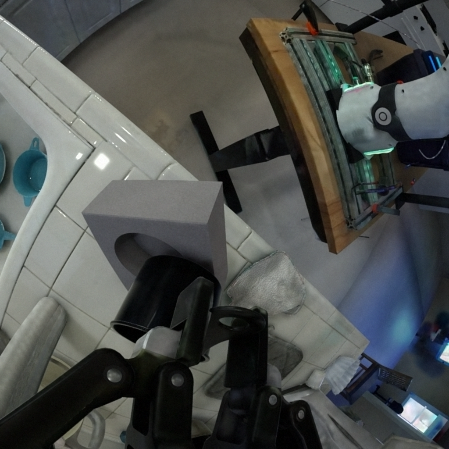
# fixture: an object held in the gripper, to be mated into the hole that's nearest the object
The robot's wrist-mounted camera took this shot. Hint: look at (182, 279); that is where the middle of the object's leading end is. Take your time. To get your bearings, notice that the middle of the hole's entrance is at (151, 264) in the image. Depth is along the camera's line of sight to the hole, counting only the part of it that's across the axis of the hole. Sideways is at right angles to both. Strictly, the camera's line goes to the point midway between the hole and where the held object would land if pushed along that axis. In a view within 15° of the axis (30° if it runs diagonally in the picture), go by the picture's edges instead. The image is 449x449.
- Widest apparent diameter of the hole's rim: 85 px
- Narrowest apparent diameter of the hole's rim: 44 px
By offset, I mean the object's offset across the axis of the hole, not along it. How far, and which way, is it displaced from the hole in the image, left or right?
29.6 mm right
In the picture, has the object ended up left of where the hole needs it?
No
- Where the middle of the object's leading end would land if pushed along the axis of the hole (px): (183, 276)
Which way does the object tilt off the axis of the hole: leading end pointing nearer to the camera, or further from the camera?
Nearer
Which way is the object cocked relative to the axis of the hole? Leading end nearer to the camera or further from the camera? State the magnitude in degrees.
2° nearer
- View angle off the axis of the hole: 59°
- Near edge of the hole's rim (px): (159, 239)
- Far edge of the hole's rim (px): (146, 282)
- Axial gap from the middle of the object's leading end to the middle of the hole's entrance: 3.7 mm
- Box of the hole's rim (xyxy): [114, 232, 192, 288]
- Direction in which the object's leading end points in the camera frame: [0.20, -0.67, 0.71]
